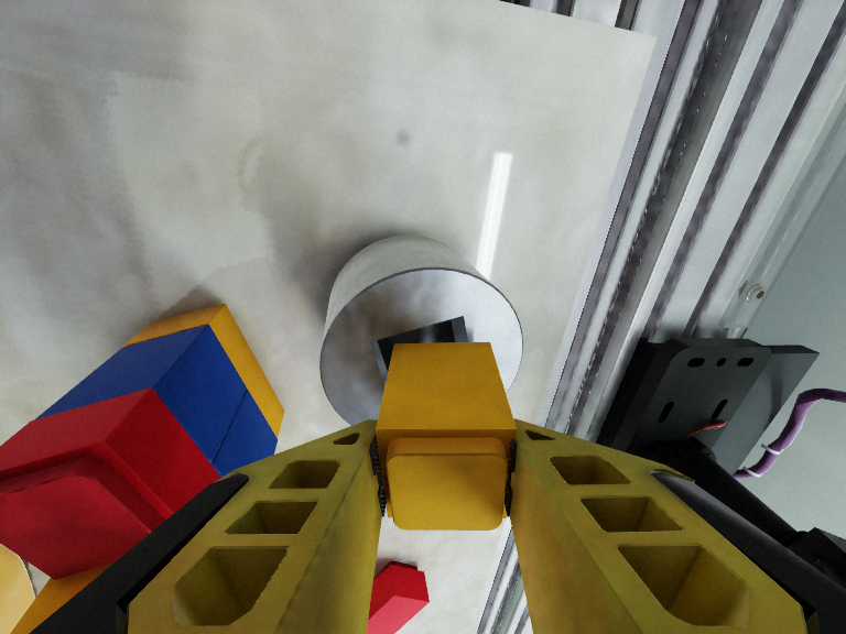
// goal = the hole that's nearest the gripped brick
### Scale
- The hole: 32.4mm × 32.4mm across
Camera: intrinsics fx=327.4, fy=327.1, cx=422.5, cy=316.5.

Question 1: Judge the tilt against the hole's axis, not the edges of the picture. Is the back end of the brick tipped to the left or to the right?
left

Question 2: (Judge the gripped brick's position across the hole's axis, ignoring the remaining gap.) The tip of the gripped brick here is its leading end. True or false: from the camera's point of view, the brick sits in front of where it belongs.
False

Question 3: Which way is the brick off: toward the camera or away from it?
Away from the camera, 5 mm.

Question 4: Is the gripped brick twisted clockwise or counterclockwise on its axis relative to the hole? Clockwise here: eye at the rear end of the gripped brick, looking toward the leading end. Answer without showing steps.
Clockwise

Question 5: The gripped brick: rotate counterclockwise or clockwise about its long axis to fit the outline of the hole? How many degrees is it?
Counterclockwise, 10°
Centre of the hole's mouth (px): (427, 367)
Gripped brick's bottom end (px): (442, 381)
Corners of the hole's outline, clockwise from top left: (369, 342), (463, 315), (476, 388), (394, 413)
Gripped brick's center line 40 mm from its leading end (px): (446, 484)
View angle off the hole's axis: 36°
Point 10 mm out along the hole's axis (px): (433, 384)
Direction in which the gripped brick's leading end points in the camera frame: [0.03, -0.44, 0.90]
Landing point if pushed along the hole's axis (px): (439, 374)
